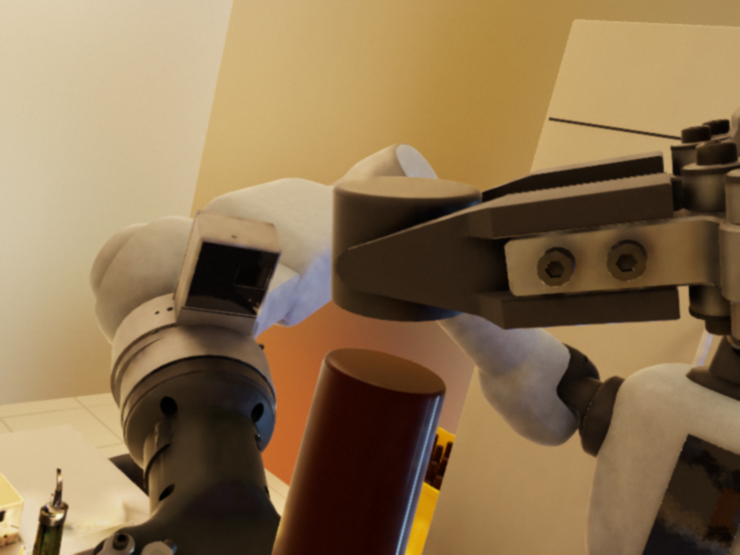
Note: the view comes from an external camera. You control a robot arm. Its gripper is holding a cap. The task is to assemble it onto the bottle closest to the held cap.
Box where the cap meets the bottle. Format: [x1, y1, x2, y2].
[150, 120, 520, 490]
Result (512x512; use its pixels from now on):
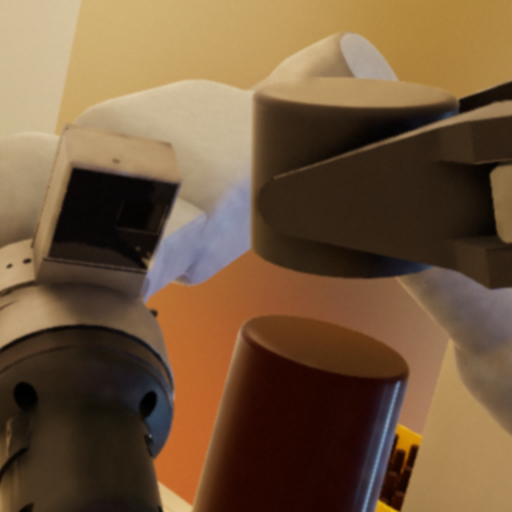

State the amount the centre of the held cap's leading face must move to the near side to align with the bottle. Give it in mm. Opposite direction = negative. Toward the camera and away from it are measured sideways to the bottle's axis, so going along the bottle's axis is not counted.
0.1

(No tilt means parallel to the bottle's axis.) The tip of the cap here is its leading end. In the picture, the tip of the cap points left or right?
right

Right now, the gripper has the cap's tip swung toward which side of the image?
Right

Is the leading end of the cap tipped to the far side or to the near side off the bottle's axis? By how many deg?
Far side, 8.6°

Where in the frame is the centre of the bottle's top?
(326, 343)

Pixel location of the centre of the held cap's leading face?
(348, 243)

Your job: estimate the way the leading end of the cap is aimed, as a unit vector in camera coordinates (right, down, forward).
[-0.03, 0.96, 0.29]

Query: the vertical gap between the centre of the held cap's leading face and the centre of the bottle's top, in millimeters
16.6 mm

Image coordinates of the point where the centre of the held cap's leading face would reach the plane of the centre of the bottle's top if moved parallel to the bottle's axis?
(322, 342)
